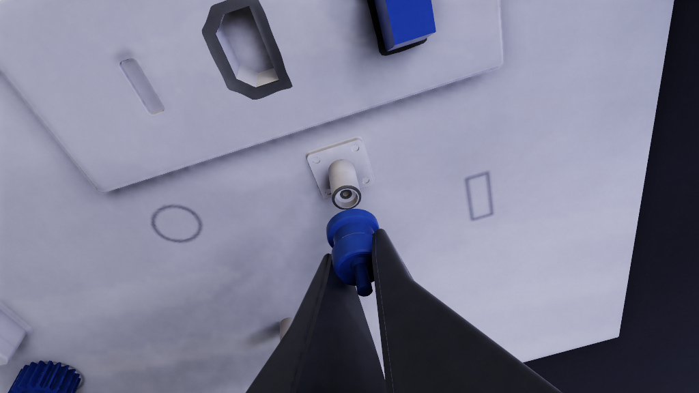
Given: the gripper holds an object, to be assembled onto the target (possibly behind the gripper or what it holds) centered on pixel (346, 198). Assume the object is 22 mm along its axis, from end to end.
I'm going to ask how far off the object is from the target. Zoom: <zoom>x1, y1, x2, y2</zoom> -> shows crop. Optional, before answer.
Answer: <zoom>260, 150, 440, 330</zoom>
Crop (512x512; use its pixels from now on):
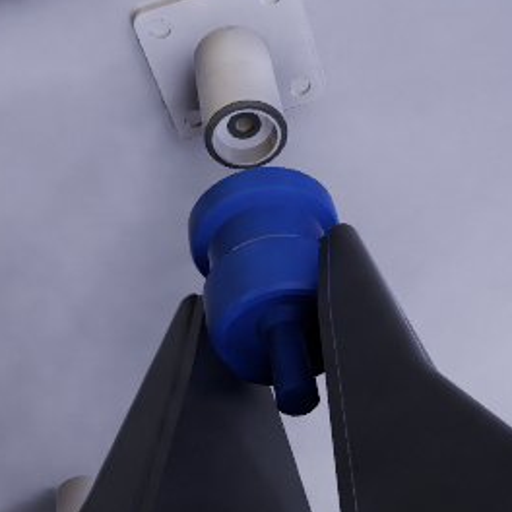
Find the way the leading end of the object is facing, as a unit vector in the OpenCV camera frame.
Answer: [-0.13, -0.62, 0.78]
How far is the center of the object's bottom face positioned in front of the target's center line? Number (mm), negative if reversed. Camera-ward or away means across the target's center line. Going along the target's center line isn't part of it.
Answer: -1.9
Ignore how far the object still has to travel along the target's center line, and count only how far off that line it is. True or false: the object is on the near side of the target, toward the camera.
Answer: False
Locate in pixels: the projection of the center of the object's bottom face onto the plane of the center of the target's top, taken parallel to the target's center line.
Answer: (248, 152)
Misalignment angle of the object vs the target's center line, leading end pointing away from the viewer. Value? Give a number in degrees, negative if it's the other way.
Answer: -3
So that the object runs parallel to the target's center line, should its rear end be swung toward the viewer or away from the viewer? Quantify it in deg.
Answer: Toward, 3 deg
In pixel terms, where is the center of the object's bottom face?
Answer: (261, 220)
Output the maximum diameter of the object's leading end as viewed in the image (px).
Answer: 149 px
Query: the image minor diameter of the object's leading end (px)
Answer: 108 px
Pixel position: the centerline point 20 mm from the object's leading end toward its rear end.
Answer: (295, 387)
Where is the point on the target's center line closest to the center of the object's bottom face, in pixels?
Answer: (259, 205)
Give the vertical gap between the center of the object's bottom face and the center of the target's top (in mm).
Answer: 10.7 mm
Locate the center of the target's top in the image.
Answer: (246, 138)
